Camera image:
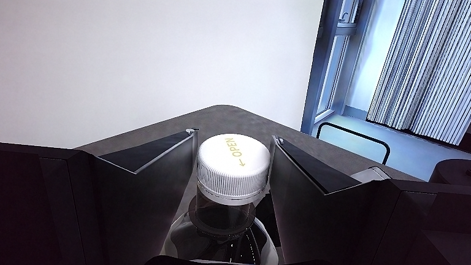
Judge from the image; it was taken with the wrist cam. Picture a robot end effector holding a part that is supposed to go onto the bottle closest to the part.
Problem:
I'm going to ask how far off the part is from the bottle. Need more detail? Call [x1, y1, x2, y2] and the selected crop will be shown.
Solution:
[180, 100, 310, 230]
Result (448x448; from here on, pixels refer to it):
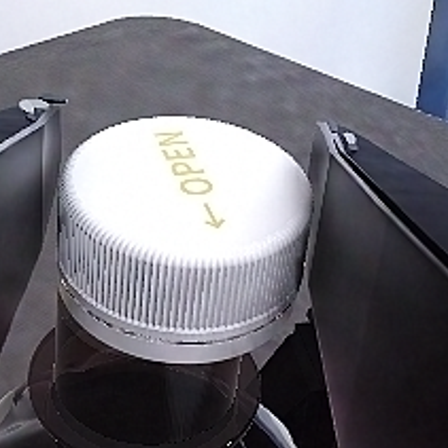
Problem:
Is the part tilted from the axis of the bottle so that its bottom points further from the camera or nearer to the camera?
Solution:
Further
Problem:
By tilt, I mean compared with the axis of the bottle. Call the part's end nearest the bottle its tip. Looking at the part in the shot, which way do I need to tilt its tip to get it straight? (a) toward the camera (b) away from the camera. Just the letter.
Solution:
a
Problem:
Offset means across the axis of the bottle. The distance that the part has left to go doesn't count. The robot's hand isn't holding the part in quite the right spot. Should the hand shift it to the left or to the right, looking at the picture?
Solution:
It should shift it to the left.
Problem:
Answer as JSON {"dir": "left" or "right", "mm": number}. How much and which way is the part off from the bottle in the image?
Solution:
{"dir": "right", "mm": 2.7}
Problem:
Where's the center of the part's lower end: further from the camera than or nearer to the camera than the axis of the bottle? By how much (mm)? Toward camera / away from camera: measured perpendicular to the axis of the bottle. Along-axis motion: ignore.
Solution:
Nearer, 0.2 mm
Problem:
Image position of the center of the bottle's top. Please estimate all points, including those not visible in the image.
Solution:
(154, 295)
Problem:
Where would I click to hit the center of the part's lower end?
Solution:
(178, 276)
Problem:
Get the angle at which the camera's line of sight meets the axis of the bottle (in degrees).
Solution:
51°
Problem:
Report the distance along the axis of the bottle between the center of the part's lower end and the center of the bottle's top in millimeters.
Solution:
3.6 mm
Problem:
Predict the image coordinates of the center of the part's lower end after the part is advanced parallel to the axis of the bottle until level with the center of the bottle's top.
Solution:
(175, 299)
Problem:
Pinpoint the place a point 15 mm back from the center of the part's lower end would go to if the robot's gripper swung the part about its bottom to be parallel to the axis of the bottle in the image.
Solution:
(189, 174)
